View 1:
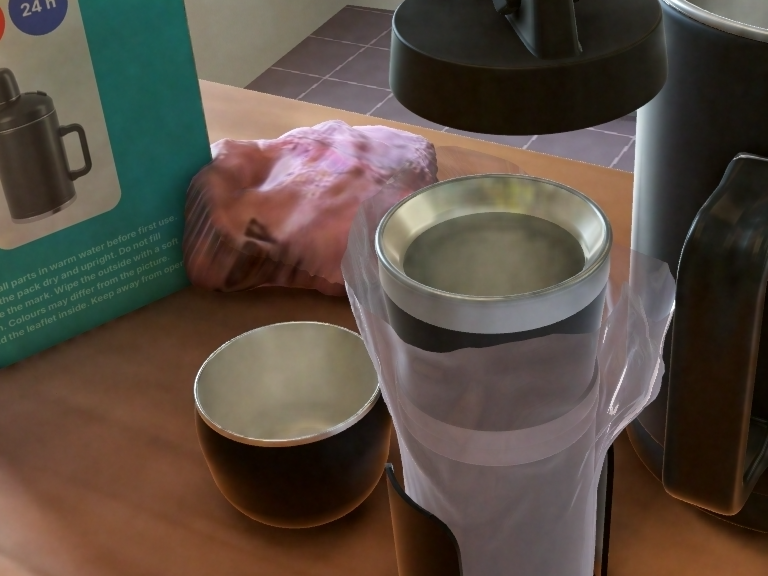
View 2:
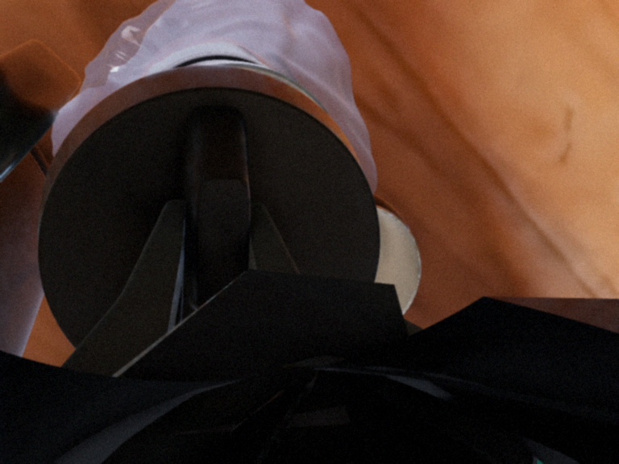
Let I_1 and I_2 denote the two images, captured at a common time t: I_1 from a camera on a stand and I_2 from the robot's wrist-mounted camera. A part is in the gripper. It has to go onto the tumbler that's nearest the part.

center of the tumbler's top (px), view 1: [492, 231]
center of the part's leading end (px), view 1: [526, 71]
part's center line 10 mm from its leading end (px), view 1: [526, 37]
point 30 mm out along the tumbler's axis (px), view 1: [489, 140]
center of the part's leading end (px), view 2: [211, 230]
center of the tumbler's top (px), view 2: [233, 183]
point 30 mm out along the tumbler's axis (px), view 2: [244, 214]
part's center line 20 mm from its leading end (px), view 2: [218, 263]
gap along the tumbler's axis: 5.1 cm
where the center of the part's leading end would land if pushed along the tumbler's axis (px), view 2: [199, 173]
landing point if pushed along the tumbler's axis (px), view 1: [528, 231]

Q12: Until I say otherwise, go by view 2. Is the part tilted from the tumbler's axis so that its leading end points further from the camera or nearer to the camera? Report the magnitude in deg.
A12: 0 degrees

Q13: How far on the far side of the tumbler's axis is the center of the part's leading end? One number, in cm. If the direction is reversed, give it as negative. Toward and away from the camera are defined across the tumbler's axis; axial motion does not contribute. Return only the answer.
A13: -0.5

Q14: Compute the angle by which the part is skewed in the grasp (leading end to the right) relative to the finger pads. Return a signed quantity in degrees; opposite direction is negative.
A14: -3

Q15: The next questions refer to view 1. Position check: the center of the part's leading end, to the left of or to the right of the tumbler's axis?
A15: right

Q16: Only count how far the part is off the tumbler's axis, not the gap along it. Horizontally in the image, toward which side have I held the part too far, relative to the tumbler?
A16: The right.
